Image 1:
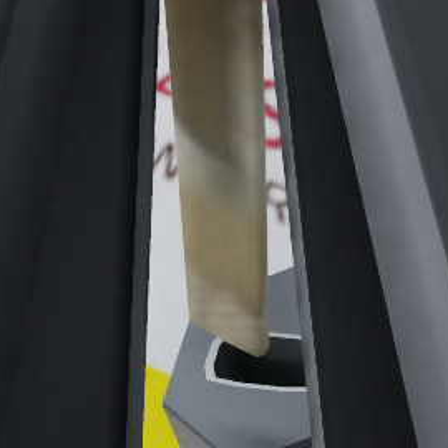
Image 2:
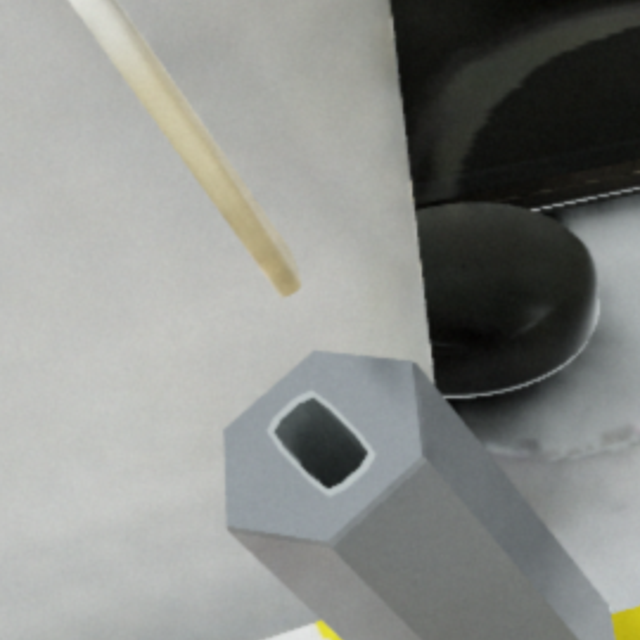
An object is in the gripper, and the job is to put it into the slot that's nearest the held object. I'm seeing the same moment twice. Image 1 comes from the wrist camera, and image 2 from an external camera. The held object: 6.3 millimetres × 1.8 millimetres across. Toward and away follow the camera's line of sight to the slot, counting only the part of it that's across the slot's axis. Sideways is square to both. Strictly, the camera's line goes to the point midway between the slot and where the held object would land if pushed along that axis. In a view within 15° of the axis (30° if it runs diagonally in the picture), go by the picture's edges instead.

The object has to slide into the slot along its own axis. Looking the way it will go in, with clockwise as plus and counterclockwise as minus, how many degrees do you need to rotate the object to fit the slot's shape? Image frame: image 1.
-15°
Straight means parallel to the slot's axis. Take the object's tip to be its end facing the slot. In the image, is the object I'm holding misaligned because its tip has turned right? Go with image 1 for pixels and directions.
No
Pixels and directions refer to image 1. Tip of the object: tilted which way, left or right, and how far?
9° to the left
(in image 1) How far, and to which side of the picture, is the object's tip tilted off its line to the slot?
9° to the left
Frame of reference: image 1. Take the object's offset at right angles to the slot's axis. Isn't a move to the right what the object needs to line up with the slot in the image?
Yes
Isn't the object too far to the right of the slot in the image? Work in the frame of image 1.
No
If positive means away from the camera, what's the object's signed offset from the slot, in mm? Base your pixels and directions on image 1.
-5.8 mm
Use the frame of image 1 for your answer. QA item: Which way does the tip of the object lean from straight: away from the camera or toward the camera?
The tip leans 12° away from the camera.
